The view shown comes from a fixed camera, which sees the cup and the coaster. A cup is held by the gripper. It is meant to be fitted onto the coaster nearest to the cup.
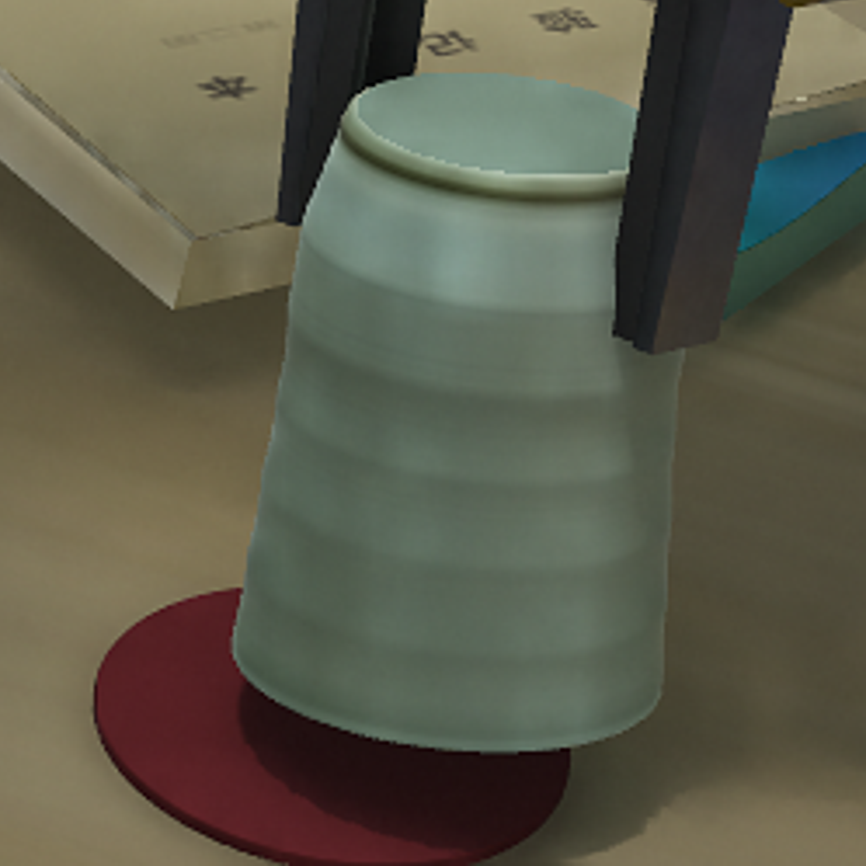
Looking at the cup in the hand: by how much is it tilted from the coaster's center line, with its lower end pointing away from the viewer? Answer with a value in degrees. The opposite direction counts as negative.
-10.9
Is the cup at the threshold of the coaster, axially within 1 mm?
No
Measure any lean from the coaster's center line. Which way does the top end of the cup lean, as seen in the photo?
Left
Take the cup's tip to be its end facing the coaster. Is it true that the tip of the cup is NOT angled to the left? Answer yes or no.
yes
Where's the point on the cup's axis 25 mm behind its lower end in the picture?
[462, 548]
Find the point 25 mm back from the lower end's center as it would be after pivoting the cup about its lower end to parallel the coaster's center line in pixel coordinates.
[465, 560]
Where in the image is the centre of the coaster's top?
[332, 719]
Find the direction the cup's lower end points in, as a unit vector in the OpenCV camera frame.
[-0.11, 0.94, 0.32]
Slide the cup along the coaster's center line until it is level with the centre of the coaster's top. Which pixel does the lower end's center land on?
[435, 732]
